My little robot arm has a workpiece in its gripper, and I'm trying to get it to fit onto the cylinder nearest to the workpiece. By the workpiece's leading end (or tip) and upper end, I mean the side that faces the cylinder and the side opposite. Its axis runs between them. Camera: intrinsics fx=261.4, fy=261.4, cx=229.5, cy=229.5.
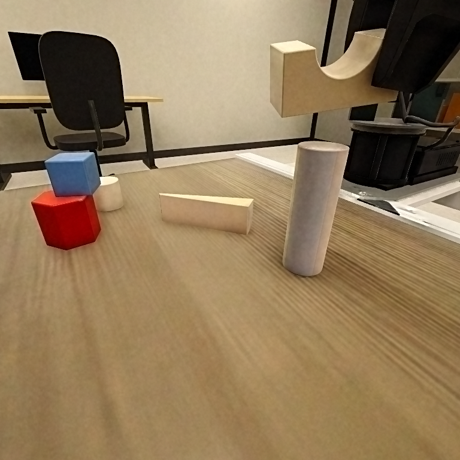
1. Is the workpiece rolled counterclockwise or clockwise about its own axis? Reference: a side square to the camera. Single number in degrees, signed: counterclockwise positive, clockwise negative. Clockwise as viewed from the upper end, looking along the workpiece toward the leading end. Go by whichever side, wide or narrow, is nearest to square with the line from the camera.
+24

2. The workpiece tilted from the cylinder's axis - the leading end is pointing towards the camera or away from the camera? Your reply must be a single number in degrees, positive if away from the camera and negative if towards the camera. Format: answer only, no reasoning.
+15

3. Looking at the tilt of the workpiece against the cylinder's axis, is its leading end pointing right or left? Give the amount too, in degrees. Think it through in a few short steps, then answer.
Leading end at (328, 101)
20 mm back along its center line: (334, 60)
If it were straight, that would be at (336, 59)
The difference has a component of 1.6 px left
At about 2.01 px/mm, that's 1.6 / 2.01 = 0.8 mm
Its upper end leans asin(0.8 / 20) = 2° that way, so its leading end points right
=> 2 degrees right
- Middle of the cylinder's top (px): (323, 144)
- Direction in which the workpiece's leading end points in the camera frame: [0.11, 0.74, 0.67]
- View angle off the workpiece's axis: 73 degrees
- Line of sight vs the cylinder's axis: 80 degrees
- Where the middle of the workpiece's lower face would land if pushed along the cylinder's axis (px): (321, 143)
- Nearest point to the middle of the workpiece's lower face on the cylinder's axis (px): (330, 101)
